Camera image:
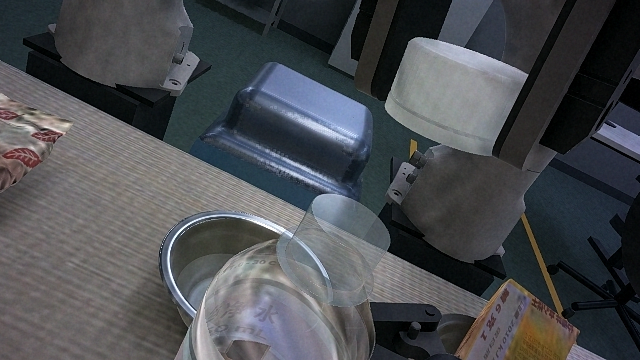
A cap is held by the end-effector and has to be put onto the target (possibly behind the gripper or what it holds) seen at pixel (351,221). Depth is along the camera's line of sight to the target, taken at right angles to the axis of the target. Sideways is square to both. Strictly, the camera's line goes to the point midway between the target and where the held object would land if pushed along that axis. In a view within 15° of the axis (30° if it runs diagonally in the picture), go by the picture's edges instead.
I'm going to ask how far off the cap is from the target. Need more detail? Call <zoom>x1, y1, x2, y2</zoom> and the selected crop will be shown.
<zoom>240, 0, 590, 350</zoom>
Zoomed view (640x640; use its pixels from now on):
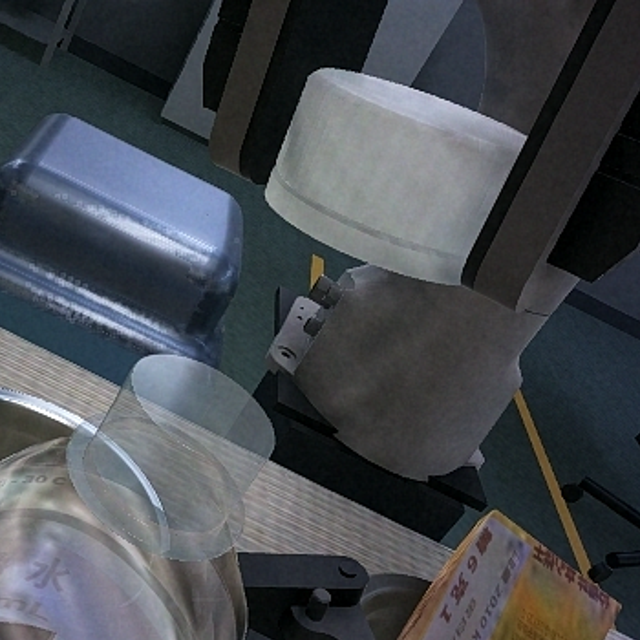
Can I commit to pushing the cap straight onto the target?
Not yet. Swing the cap's back end 9° right, pivoting on its bottom. Move the cap 7.2 mm left and 2.8 mm away from the camera. Then slide it straight on.
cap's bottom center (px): (376, 230)
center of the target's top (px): (204, 405)
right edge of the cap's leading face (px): (493, 276)
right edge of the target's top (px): (274, 450)
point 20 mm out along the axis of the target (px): (267, 301)
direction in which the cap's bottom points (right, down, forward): [-0.28, 0.85, 0.44]
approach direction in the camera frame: [-0.42, 0.78, 0.46]
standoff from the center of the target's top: 37.5 mm
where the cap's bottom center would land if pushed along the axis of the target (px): (239, 439)
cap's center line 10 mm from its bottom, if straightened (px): (420, 162)
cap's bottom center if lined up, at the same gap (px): (332, 197)
